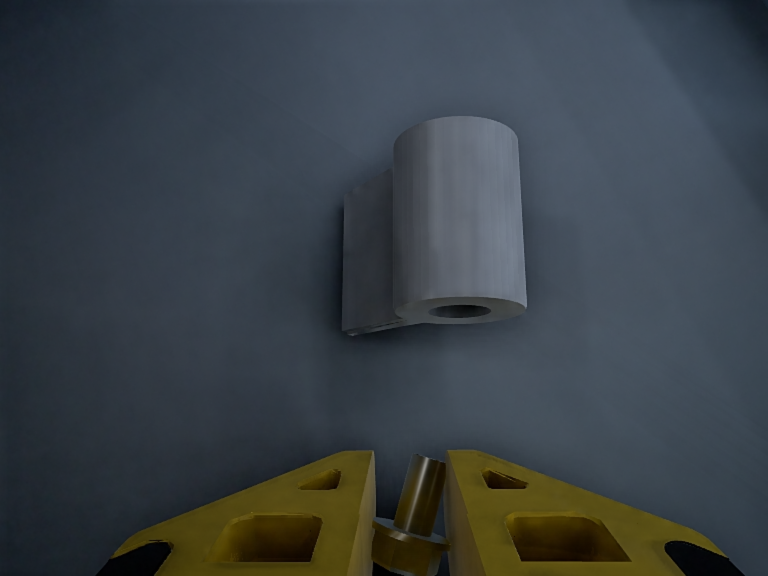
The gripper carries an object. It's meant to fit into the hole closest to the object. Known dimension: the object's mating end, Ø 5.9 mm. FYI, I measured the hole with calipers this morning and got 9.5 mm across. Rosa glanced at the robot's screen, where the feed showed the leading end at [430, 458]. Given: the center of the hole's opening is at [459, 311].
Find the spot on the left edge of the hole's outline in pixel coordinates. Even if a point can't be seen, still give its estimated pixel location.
[427, 312]
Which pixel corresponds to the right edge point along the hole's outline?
[491, 311]
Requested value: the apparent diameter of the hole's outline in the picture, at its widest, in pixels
63 px
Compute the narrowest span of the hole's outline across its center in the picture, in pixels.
13 px
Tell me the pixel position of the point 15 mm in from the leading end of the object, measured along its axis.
[404, 557]
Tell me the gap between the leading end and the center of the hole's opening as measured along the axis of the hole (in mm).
21.7 mm
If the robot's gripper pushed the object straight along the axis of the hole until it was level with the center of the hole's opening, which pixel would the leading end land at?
[428, 321]
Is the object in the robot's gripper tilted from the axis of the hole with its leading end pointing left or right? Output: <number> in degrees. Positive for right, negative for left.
16
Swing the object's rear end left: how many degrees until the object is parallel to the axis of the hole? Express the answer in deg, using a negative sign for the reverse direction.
-16
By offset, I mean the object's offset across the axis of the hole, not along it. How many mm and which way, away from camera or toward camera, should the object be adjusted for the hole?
7.5 mm toward the camera.
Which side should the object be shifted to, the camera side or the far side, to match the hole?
The camera side, 7.5 mm.
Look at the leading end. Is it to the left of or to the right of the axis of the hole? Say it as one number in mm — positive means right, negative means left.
-4.9
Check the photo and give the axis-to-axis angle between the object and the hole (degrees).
16°
